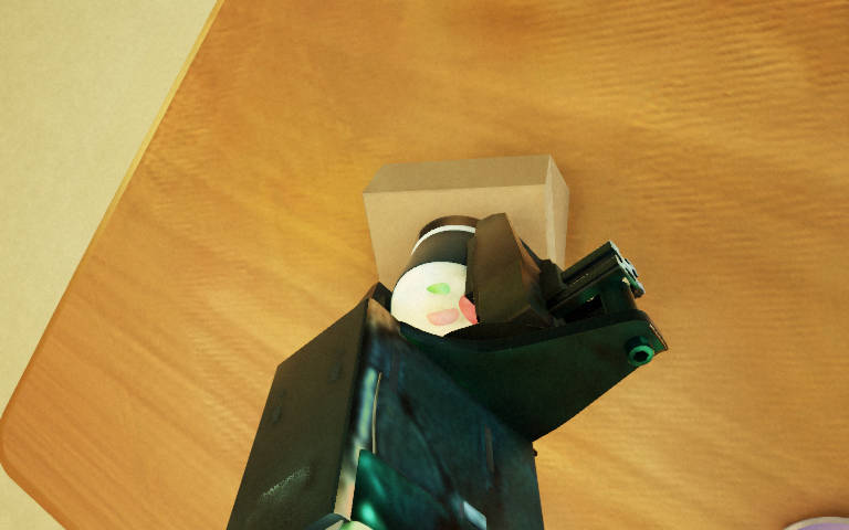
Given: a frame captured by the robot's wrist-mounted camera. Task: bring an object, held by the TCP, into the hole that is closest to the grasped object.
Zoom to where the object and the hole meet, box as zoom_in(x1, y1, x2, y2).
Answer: zoom_in(340, 160, 560, 380)
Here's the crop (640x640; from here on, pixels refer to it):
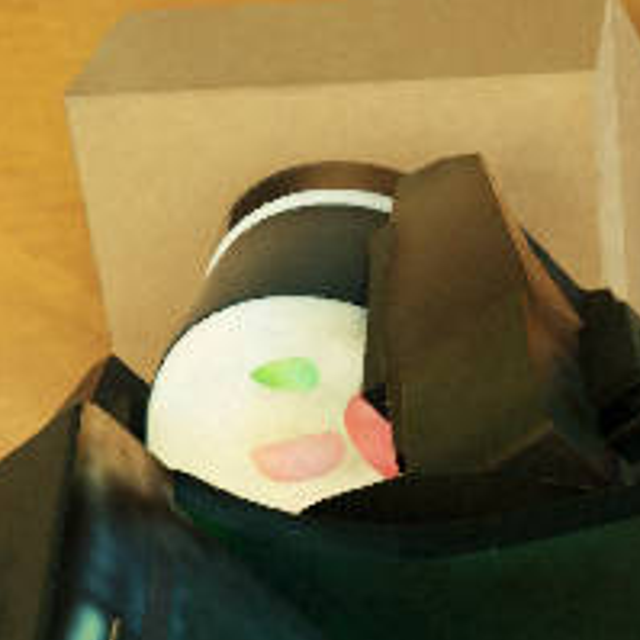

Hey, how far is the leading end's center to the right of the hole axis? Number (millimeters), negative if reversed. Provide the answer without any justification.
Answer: 0

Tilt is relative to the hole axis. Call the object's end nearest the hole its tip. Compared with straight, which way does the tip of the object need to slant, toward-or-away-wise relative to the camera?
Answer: Toward the camera

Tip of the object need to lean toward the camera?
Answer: Yes

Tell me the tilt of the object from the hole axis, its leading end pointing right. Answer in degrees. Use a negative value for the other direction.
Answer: -1.1

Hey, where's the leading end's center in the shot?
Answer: (358, 331)

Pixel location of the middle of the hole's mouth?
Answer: (366, 309)

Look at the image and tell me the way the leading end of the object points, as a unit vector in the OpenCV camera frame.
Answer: [0.17, -0.42, 0.89]

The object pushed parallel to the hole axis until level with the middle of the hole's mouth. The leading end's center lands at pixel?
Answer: (365, 311)

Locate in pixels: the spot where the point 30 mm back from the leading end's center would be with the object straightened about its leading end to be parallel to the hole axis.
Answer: (304, 497)

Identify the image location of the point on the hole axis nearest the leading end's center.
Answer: (359, 329)
